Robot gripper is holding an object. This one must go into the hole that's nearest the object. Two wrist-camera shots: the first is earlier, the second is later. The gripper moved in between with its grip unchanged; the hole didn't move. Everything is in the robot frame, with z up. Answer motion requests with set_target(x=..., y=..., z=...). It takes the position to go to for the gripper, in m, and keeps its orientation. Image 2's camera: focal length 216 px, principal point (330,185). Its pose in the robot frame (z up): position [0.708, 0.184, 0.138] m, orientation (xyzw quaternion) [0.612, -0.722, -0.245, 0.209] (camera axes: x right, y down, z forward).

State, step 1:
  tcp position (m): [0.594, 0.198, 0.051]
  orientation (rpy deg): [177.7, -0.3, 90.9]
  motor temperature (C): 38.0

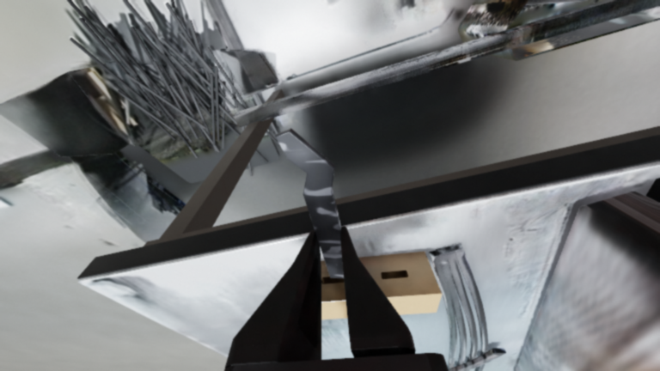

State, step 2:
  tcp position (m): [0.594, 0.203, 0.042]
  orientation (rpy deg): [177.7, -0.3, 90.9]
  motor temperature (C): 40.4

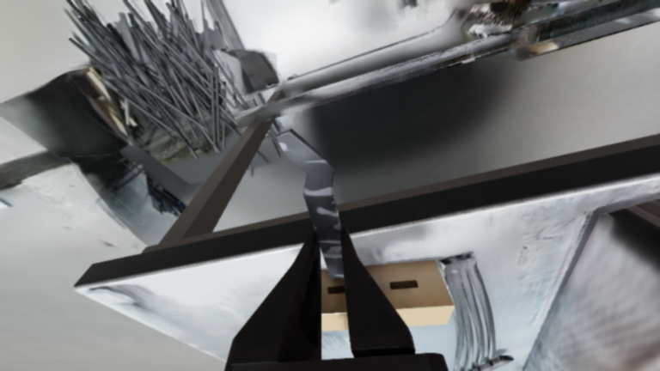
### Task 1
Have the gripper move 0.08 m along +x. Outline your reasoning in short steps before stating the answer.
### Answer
Now at [0.594, 0.203, 0.042]
Move by [0.080, 0.000, 0.000]
x: 0.594 + 0.080 = 0.674
y: 0.203 + 0.000 = 0.203
z: 0.042 + 0.000 = 0.042
So: set_target(x=0.674, y=0.203, z=0.042)
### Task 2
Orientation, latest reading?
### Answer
[177.7, -0.3, 90.9]
